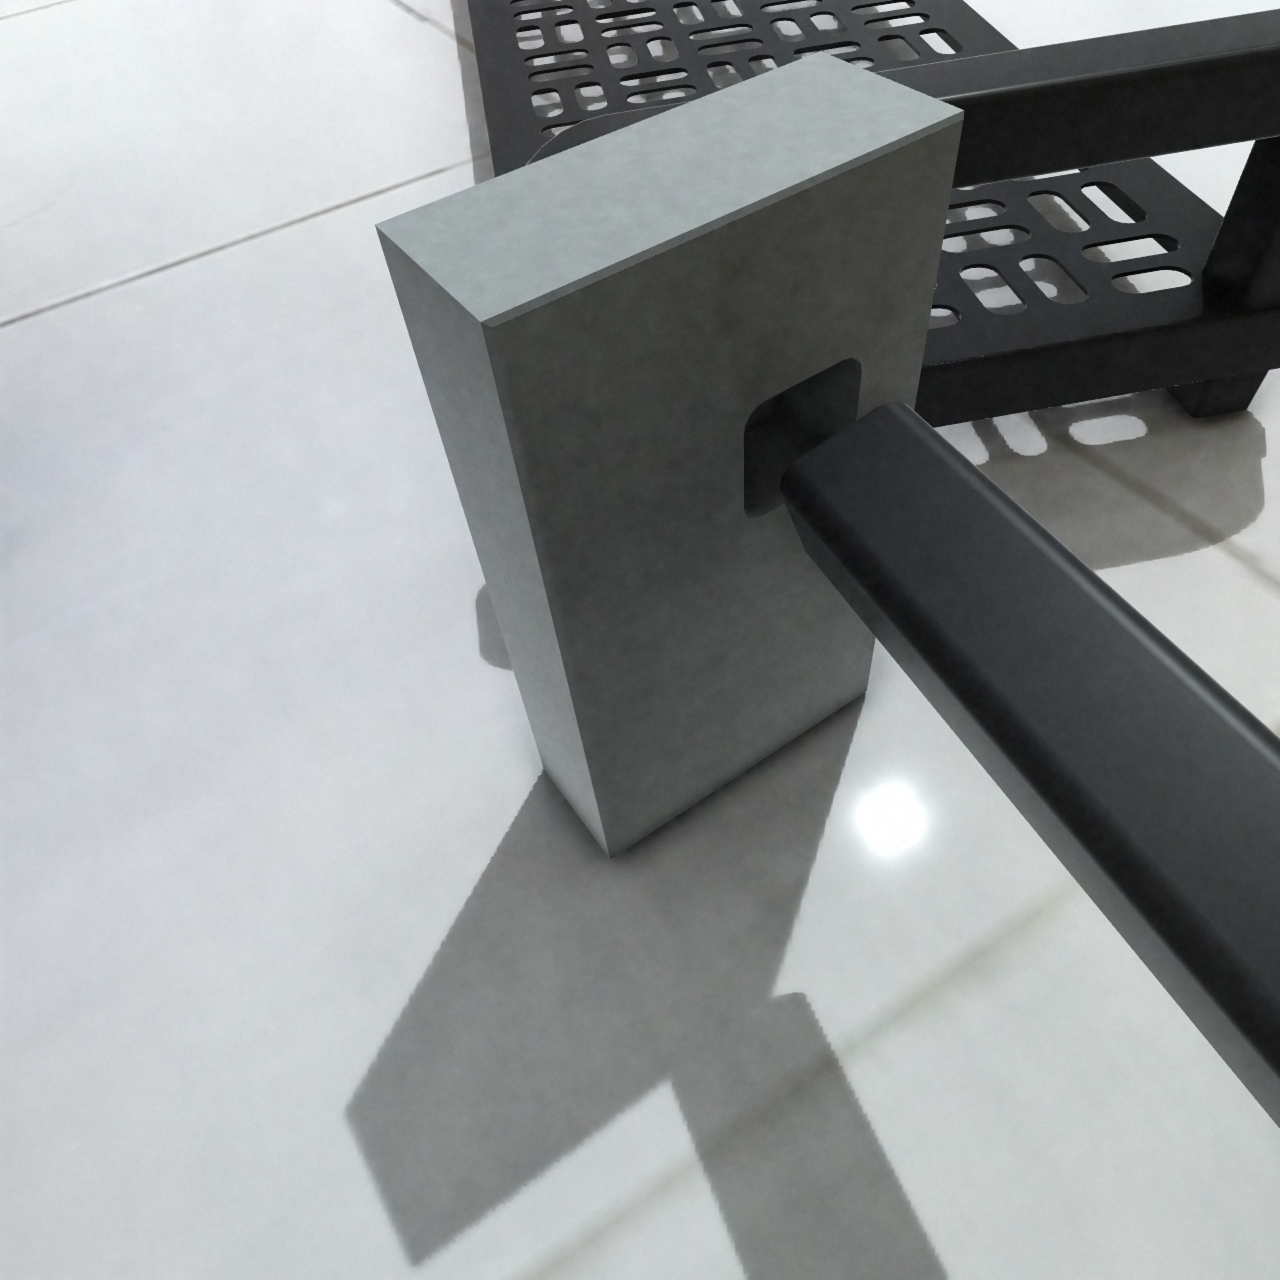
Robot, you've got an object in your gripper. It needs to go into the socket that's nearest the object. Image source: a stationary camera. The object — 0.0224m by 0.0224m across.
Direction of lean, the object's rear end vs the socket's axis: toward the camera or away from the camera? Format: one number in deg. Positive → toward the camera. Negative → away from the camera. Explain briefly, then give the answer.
If it were straight, the object would be seen about 59° from end-on
It's seen about 50° from end-on
Its rear end leans 59 - 50 = 9° toward the camera, so its leading end points away from the camera
=> 9
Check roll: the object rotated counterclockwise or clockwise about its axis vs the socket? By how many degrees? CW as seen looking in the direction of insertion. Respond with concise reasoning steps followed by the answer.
Across its leading end, its midline runs from [791, 521] to [915, 441]
Matched to the socket, that would run from [788, 505] to [916, 457]
So it's rolled about 18° counterclockwise
=> counterclockwise, 18°
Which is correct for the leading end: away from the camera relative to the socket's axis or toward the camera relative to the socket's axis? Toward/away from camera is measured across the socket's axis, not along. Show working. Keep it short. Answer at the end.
Leading end at [853, 481], socket at [801, 440]
Gap along the axis ≈ 14.5 mm
Pushed straight in, it lands at [792, 434]
Its miss has a component of 11.6 px toward the camera
Scale that way ≈ 3.51 px/mm
Offset = 11.6 / 3.51 = 3.3 mm
=> toward
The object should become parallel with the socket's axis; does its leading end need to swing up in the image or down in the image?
down
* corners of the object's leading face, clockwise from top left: [770, 473], [902, 388], [926, 487], [809, 563]
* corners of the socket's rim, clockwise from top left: [743, 411], [864, 349], [851, 465], [743, 526]
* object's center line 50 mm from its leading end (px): [1071, 711]
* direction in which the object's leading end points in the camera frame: [-0.38, -0.66, 0.65]
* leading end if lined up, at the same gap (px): [862, 487]
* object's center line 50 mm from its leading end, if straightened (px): [1126, 690]
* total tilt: 12°
